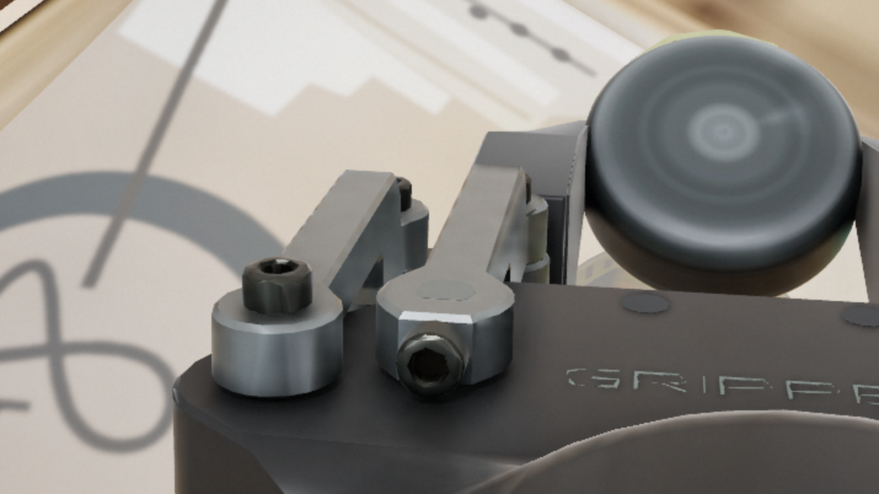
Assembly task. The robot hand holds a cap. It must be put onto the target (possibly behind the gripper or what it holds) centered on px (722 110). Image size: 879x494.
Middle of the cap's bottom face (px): x=718, y=185
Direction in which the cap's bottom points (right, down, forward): [0.00, 0.63, 0.78]
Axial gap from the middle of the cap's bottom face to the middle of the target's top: 8.9 mm
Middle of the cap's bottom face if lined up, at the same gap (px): x=729, y=74
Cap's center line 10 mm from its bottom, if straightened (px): x=726, y=144
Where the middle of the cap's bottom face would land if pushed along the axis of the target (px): x=711, y=219
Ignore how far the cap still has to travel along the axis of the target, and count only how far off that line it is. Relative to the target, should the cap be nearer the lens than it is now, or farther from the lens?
Farther
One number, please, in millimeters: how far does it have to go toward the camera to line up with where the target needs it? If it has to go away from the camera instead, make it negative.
-21.8 mm
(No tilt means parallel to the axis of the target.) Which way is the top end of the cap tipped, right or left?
It's tipped left.
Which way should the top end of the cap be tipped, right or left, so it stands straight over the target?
It should be tipped right.
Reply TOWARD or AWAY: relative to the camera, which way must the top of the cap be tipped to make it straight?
AWAY
